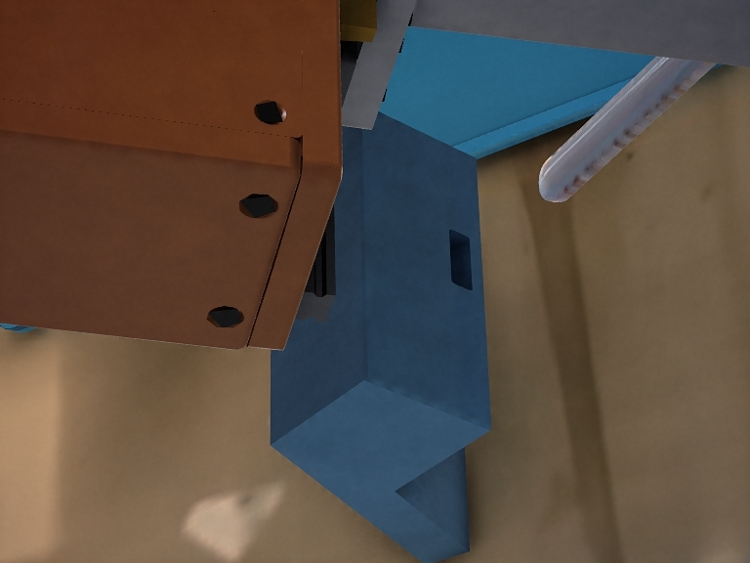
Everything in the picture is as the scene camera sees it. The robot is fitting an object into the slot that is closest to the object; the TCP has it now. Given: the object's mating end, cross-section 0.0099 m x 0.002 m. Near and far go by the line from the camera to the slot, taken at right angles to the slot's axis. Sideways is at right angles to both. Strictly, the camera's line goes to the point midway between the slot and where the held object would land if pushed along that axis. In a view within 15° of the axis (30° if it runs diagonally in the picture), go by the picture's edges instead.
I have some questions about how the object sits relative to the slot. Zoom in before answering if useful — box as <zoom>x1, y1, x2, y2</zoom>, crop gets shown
<zoom>360, 20, 710, 370</zoom>
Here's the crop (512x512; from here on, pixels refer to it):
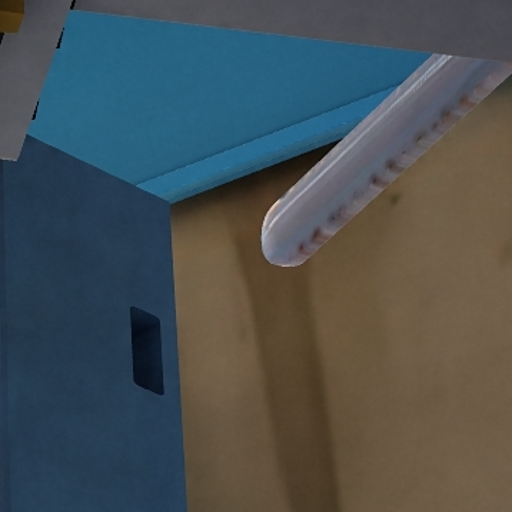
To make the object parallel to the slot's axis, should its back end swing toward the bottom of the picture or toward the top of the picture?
Down
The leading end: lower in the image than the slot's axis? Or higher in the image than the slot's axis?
Higher
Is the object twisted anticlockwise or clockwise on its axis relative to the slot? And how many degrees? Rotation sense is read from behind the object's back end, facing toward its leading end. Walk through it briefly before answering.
Across its leading end, its midline runs from (261, 230) to (272, 271)
Matched to the slot, that would run from (264, 231) to (269, 270)
So it's rolled about 8° anticlockwise
Final answer: Anticlockwise, 8°
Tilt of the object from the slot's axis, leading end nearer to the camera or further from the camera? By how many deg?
Further, 2°
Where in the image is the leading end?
(266, 250)
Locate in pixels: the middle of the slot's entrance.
(147, 350)
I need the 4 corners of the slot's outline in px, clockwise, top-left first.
(129, 304), (160, 318), (164, 397), (133, 383)
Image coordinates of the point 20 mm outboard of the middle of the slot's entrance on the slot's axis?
(243, 281)
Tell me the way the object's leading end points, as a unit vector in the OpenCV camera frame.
[-0.54, 0.52, 0.66]
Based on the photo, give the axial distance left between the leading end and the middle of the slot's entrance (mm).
26.1 mm
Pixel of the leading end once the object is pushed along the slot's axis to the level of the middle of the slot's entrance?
(140, 341)
